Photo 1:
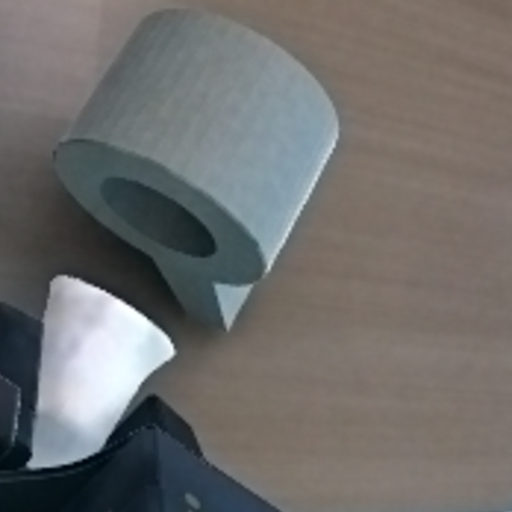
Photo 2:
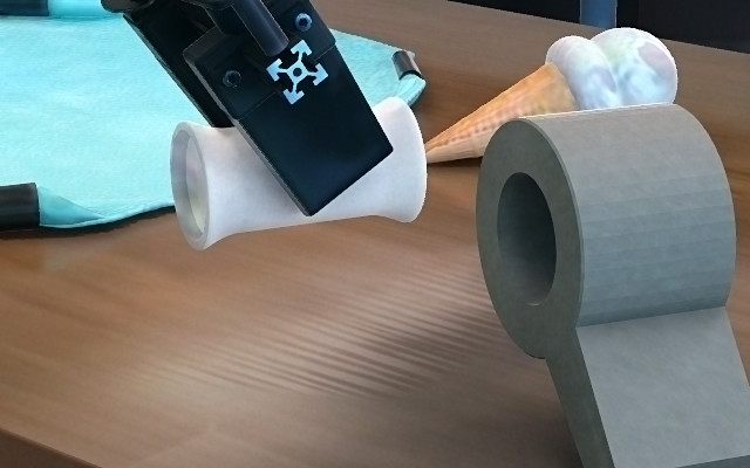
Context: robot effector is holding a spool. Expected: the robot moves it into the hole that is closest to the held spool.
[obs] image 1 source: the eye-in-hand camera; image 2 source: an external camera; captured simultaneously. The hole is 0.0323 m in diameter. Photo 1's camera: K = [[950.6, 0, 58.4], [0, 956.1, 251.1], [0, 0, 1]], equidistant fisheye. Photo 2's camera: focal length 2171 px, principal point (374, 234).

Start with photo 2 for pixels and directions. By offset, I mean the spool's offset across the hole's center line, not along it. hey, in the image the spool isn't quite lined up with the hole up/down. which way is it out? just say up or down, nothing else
up

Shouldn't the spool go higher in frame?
No

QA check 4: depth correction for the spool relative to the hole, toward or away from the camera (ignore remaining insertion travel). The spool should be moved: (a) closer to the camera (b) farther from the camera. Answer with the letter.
b
